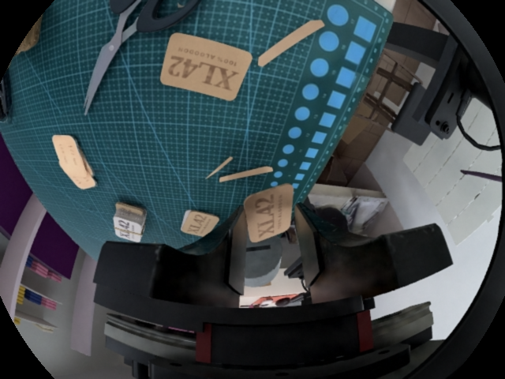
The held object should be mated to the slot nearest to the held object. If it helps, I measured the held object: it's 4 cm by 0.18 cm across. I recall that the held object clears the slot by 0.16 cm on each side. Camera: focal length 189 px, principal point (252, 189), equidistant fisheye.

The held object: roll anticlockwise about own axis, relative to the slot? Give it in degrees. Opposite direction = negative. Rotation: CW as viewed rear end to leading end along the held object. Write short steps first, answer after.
Across its leading end, its midline runs from (253, 242) to (286, 230)
Matched to the slot, that would run from (252, 238) to (288, 233)
So it's rolled about 16° anticlockwise
=> 16
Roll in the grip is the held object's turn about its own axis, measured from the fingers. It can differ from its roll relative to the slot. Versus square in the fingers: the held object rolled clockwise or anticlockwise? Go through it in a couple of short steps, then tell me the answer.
Across its leading end, its midline runs from (253, 242) to (286, 230)
Square in the fingers, that would run from (252, 237) to (288, 235)
So it's rolled about 22° anticlockwise
=> anticlockwise
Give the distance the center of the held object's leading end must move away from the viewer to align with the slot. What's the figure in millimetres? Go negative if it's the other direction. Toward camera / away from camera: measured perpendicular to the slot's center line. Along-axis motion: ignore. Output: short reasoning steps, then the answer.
Leading end at (270, 236), slot at (251, 249)
Gap along the axis ≈ 34.8 mm
Pushed straight in, it lands at (270, 250)
Its miss has a component of 3.3 px toward the viewer
Scale that way ≈ 0.82 px/mm
Offset = 3.3 / 0.82 = 4.0 mm
=> 4.0
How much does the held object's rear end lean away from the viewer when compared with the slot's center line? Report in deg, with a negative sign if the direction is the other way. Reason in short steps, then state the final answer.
If it were straight, the held object would be seen about 27° from end-on
It's seen about 34° from end-on
Its rear end leans 34 - 27 = 7° away from the viewer, so its leading end points toward the viewer
=> 7
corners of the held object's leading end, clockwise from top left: (253, 241), (286, 229), (287, 230), (254, 243)
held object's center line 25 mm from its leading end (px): (270, 219)
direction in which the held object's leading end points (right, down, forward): [0.09, 0.74, 0.66]
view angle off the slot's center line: 24 degrees
